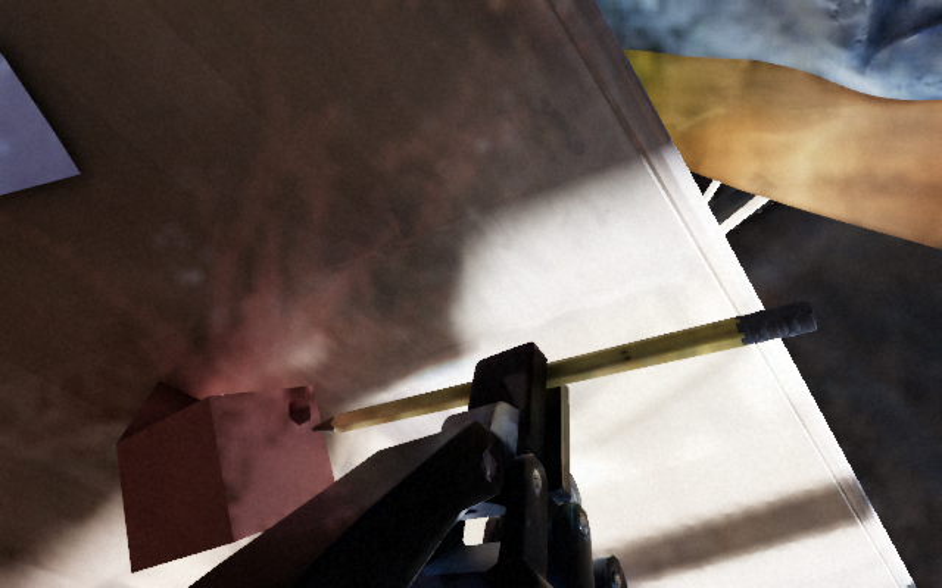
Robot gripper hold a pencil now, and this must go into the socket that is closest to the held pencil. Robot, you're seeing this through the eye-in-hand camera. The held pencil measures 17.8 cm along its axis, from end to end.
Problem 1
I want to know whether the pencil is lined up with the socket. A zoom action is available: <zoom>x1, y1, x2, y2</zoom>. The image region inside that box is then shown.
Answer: <zoom>250, 340, 400, 490</zoom>
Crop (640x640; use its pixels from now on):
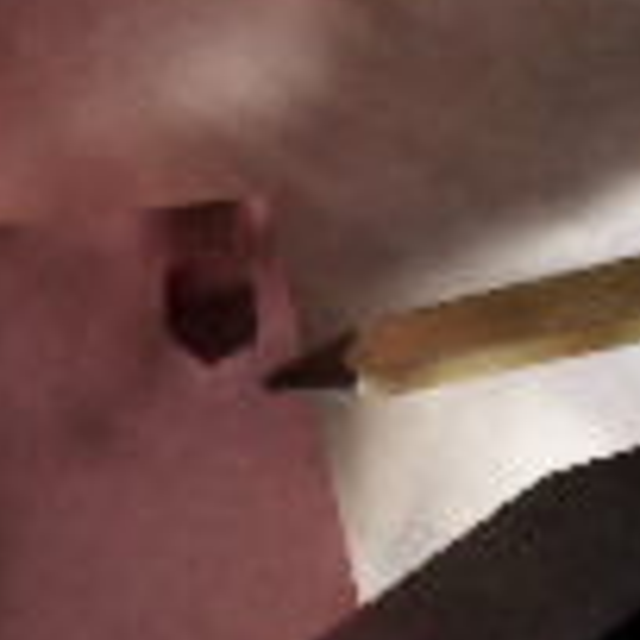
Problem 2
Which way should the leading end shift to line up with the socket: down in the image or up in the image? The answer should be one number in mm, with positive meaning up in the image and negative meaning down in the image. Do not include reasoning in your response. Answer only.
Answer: 9.0
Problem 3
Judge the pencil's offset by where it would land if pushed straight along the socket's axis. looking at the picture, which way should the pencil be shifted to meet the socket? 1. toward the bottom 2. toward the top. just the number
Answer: 2
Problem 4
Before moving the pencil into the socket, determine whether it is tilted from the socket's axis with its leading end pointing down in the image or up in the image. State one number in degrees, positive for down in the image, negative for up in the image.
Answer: -6
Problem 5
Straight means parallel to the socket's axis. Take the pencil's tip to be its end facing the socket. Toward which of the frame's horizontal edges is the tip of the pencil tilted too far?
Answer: Toward the top edge
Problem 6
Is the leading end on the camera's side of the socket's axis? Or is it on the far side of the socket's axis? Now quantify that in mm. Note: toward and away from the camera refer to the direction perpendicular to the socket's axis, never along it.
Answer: Far side, 2.0 mm
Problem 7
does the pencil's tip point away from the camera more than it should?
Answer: yes
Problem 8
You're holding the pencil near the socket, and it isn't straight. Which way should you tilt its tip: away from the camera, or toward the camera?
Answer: toward
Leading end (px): [269, 383]
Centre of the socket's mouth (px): [211, 307]
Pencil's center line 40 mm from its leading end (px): [559, 316]
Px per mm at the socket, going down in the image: 10.3
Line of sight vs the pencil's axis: 38°
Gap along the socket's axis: 1.6 mm
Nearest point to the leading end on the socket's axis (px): [222, 302]
